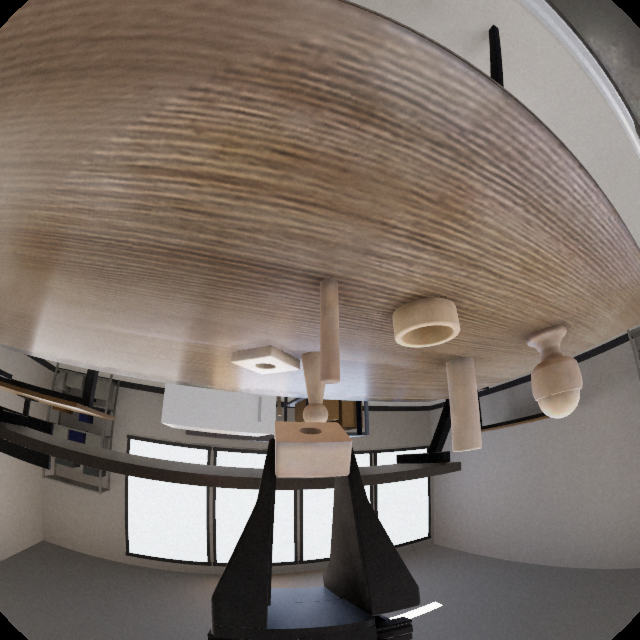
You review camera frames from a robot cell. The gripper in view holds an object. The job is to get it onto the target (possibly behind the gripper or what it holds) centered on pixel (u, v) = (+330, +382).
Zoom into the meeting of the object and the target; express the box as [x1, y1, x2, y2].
[240, 360, 380, 500]
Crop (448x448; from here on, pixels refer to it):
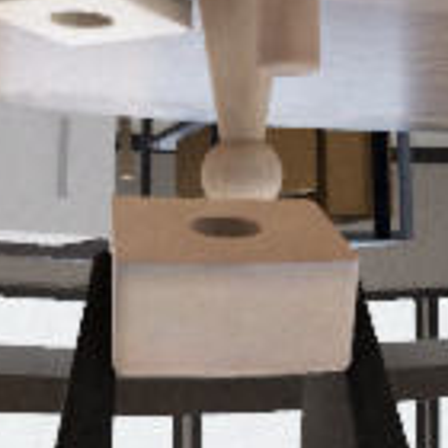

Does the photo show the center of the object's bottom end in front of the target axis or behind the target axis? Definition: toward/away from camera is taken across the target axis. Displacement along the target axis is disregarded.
Behind

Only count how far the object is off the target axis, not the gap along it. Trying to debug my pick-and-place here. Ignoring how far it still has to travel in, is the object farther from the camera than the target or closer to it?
Farther

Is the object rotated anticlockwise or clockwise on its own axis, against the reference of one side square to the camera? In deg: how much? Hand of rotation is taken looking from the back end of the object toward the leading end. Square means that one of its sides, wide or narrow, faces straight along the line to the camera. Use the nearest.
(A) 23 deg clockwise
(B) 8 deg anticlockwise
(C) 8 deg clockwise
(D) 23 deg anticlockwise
C

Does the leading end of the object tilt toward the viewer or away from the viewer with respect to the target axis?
Toward

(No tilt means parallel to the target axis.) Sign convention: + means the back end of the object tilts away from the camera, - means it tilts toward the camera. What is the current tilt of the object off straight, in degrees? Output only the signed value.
+21

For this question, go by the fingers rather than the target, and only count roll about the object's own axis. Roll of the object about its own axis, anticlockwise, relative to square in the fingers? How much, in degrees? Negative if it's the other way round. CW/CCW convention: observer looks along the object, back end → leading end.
0

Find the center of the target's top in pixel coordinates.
(288, 70)

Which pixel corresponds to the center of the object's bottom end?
(226, 226)

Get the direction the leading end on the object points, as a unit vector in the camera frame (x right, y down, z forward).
[0.05, -1.00, 0.07]

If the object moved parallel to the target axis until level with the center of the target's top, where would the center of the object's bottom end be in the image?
(227, 75)
